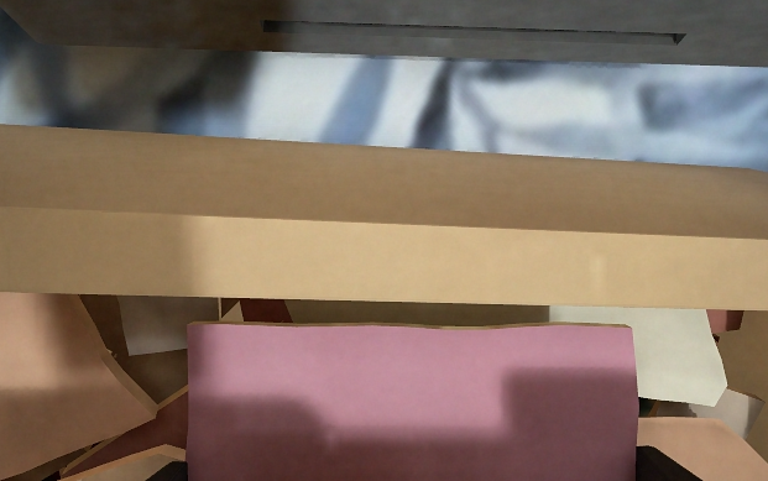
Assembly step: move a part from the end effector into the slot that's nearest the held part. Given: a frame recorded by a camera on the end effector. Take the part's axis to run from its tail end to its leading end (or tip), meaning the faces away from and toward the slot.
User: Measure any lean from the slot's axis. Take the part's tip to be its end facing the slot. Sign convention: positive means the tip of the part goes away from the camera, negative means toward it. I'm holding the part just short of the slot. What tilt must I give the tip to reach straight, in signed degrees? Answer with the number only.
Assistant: 14
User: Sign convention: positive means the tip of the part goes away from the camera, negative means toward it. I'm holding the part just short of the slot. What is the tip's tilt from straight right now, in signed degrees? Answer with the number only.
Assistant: -14
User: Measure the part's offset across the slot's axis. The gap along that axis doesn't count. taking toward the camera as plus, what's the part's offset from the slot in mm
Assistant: -2 mm
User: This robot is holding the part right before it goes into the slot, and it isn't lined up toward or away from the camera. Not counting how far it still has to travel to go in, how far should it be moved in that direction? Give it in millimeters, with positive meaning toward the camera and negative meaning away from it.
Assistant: +2 mm
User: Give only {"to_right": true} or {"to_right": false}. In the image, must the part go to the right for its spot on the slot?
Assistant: {"to_right": true}
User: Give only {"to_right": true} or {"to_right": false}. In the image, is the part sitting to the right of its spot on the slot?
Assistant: {"to_right": false}
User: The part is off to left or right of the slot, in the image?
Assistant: Left
